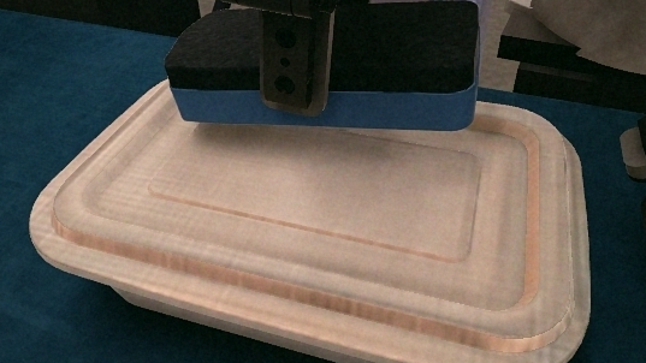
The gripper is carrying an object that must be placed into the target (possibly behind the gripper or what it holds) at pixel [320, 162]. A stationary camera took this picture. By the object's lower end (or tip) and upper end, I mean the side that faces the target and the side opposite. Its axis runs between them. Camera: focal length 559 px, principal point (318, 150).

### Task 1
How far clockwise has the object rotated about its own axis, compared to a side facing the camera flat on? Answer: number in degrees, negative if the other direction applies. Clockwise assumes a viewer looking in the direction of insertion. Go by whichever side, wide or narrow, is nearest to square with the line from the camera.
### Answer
21
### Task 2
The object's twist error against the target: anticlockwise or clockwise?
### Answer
The twist error is anticlockwise.
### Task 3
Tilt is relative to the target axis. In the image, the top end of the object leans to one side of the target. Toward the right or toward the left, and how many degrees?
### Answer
Toward the left, 7°
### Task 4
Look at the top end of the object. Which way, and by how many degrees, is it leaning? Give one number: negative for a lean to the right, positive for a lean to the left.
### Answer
+7°
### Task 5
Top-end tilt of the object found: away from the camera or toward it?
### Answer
The top end is tilted 2° away from the camera.
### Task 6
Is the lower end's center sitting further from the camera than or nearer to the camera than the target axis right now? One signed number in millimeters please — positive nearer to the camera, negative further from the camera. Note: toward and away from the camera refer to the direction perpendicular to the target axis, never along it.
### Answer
-27.5
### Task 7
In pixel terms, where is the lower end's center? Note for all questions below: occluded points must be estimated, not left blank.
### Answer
(323, 89)
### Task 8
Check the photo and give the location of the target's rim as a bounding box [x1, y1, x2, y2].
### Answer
[61, 72, 543, 322]
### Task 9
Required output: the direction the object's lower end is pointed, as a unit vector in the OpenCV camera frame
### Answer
[0.15, 0.81, 0.57]
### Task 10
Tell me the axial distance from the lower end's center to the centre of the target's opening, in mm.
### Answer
14.3
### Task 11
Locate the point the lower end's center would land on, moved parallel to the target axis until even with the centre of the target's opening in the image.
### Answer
(324, 119)
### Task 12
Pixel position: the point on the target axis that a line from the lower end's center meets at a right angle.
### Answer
(319, 130)
